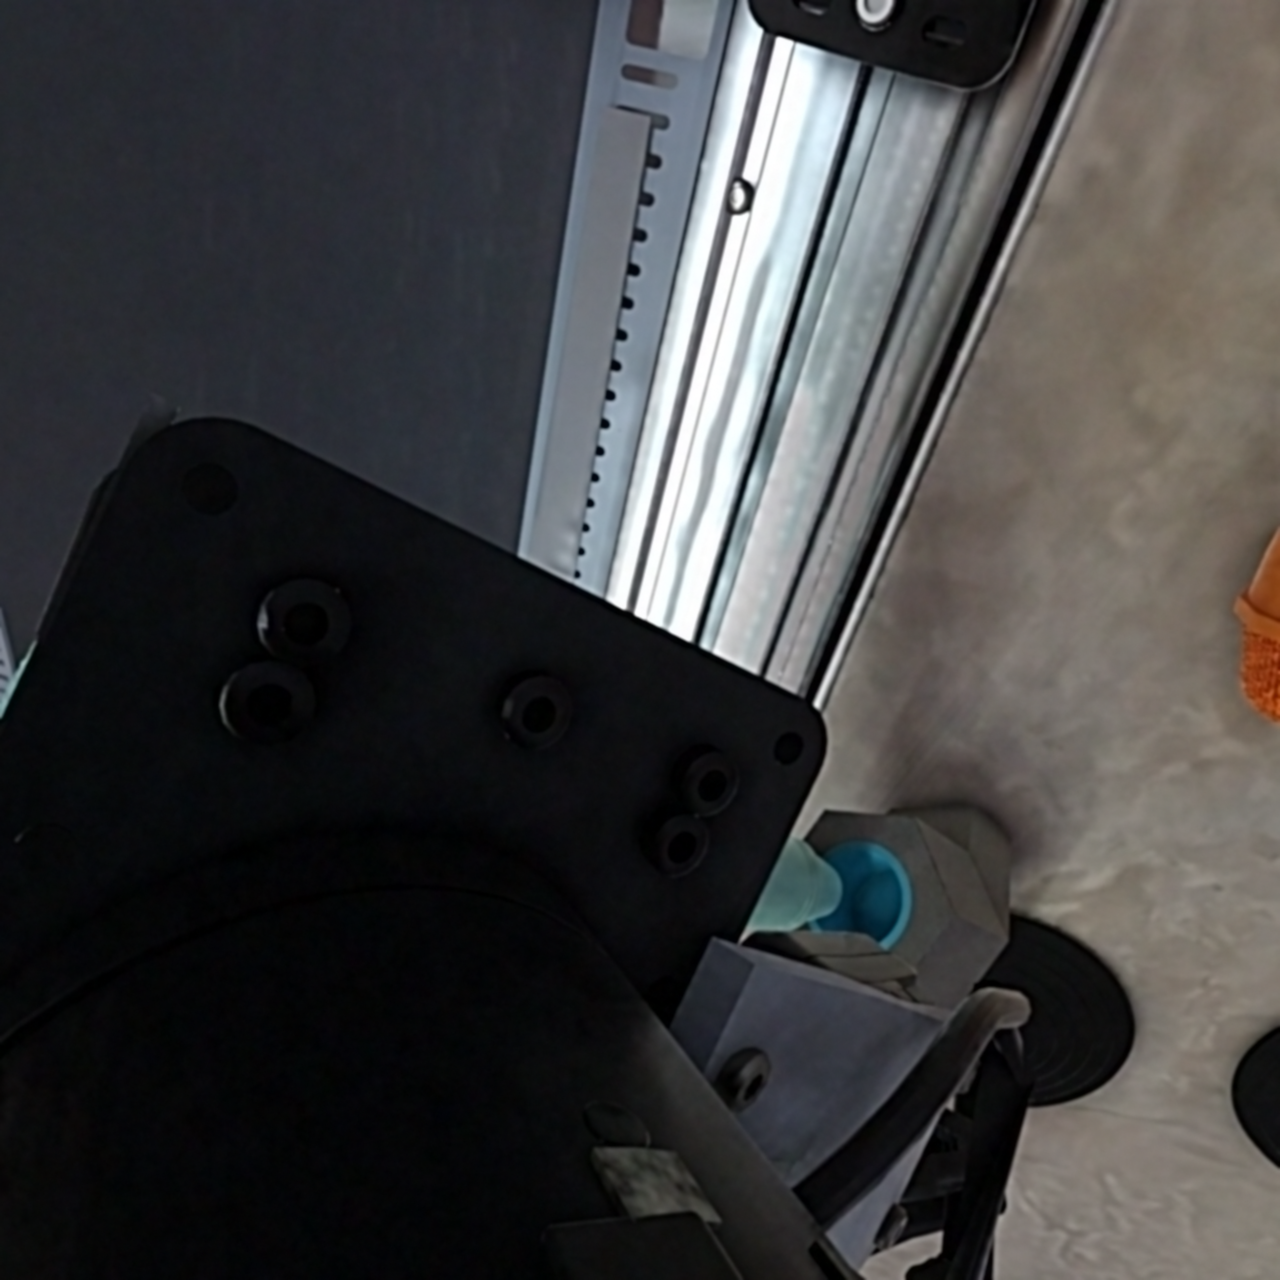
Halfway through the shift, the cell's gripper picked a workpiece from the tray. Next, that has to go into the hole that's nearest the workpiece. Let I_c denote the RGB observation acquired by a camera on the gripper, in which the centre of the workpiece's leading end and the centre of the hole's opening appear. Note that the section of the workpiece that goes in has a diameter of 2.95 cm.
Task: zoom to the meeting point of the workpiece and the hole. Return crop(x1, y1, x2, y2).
crop(730, 810, 980, 1060)
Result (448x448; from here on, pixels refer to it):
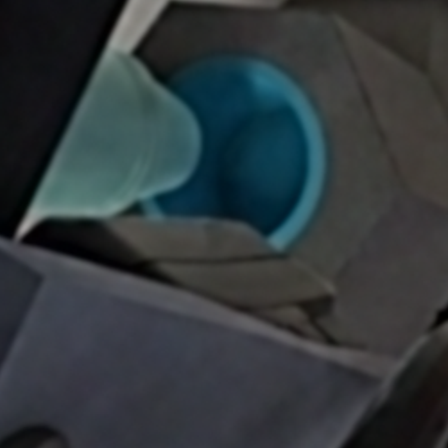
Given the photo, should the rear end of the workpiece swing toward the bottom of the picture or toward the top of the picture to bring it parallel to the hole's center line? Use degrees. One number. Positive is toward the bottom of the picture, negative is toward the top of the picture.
-5
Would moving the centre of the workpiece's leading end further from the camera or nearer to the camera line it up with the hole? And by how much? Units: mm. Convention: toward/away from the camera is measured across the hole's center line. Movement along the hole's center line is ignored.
12 mm nearer
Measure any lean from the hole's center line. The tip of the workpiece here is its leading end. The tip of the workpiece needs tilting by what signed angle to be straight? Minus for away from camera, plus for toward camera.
+2°
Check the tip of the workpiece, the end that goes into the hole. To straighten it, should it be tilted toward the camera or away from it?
Toward the camera
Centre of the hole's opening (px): (224, 158)
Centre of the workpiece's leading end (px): (161, 142)
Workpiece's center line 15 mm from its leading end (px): (122, 134)
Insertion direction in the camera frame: [0.61, 0.40, 0.69]
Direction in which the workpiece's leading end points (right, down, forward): [0.62, 0.30, 0.73]
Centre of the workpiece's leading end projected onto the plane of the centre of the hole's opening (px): (164, 143)
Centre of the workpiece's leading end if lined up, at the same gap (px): (222, 156)
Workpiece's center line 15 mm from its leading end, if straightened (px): (122, 126)
